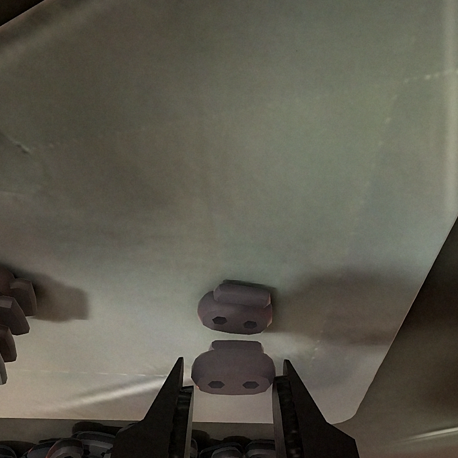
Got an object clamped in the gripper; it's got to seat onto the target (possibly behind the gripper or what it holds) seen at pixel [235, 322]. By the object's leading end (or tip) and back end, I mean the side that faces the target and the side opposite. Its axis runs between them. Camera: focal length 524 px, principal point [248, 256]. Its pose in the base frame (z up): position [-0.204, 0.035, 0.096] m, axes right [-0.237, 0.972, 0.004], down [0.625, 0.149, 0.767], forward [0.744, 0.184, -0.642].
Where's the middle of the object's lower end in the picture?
[233, 360]
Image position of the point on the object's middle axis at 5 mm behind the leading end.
[233, 377]
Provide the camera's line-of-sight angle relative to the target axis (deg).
57
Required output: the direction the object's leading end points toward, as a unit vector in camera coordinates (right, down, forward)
[-0.01, -0.76, 0.65]
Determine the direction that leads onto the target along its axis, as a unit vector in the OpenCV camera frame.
[0.00, -0.77, 0.64]
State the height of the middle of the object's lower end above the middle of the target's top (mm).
13
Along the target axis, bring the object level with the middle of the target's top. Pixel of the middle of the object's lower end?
[234, 318]
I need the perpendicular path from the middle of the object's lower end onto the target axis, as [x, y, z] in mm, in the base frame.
[1.9, 0.6, 0.0]
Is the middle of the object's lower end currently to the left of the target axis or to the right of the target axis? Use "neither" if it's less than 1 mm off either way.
neither
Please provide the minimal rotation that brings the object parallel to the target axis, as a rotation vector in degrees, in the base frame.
[0, 1, 0]
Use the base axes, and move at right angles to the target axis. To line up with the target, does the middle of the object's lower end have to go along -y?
No
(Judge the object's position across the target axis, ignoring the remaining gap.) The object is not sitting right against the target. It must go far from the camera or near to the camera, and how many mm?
Far from the camera, by 2 mm.
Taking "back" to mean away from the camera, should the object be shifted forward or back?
back
